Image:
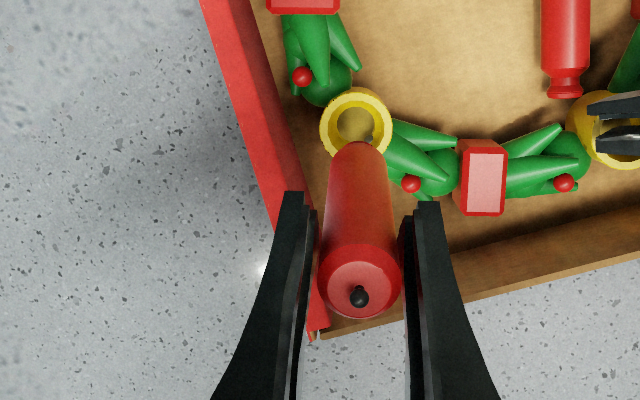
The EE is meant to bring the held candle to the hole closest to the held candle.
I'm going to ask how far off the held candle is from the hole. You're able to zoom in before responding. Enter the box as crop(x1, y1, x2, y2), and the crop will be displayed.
crop(270, 70, 440, 240)
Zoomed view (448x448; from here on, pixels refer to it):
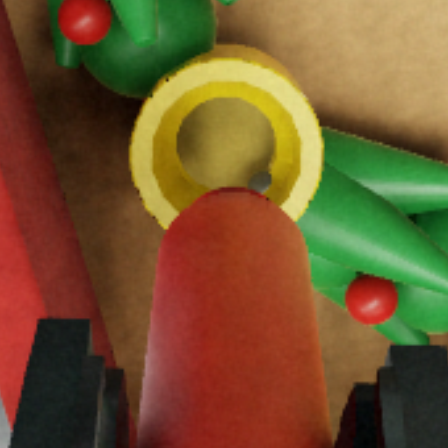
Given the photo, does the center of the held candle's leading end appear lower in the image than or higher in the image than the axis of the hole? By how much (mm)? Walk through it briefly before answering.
Leading end at x=232, y=235, hole at x=226, y=155
Gap along the axis ≈ 25.2 mm
Pushed straight in, it lands at x=230, y=201
Its miss has a component of 45.6 px toward the bottom of the picture
Scale that way ≈ 8.0 px/mm
Offset = 45.6 / 8.0 = 5.7 mm
Answer: lower, 5.7 mm
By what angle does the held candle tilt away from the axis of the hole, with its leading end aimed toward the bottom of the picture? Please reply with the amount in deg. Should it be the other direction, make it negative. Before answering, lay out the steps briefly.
Leading end at x=232, y=235
50 mm back along its center line: x=234, y=414
If it were straight, that would be at x=239, y=335
The difference has a component of 80.4 px toward the bottom of the picture
At about 11.49 px/mm, that's 80.4 / 11.49 = 7.0 mm
Its tail end leans asin(7.0 / 50) = 8° that way, so its leading end points toward the top of the picture
Answer: -8
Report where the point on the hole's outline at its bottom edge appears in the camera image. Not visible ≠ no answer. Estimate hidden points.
x=225, y=230
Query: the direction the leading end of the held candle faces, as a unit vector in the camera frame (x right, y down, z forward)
[0.05, -0.36, 0.93]
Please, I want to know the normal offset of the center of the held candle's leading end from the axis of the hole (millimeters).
5.7 mm
